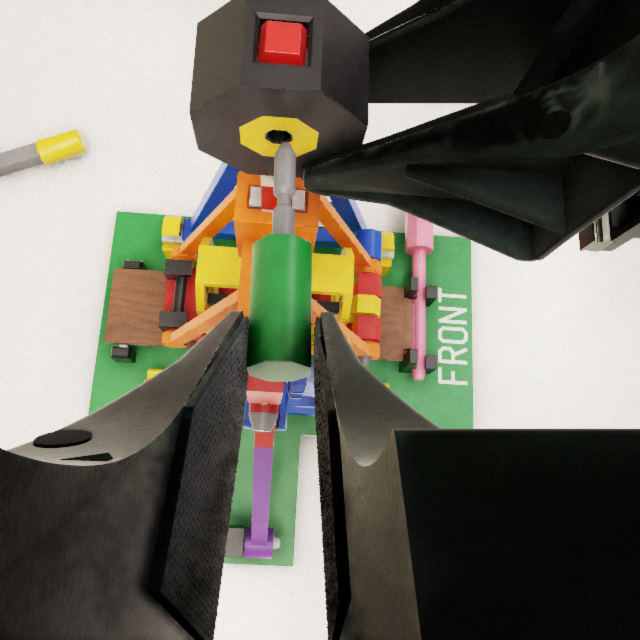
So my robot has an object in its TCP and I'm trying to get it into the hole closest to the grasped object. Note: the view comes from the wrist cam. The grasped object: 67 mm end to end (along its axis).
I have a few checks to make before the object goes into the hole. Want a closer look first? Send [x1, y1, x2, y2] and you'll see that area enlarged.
[230, 110, 380, 260]
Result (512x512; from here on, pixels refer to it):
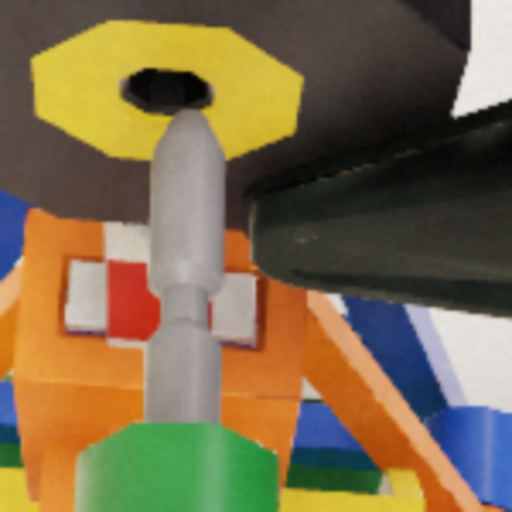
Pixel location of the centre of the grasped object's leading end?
[190, 118]
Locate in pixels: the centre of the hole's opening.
[167, 95]
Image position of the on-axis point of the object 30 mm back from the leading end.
[181, 434]
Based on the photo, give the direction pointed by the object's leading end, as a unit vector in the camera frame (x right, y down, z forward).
[0.00, -0.92, 0.40]
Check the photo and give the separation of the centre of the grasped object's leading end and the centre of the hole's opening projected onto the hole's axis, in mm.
3 mm
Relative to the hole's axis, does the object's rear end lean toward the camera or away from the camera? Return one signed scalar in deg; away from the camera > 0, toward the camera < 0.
-10
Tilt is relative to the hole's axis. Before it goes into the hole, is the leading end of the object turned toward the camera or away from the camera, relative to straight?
away
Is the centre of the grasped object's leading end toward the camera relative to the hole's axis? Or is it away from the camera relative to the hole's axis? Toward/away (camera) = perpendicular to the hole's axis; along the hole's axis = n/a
Toward
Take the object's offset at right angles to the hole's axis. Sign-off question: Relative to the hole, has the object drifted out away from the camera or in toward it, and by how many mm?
In toward the camera, 2 mm
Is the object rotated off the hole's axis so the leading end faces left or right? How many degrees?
Left, 1°
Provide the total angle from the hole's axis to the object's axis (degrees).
10°
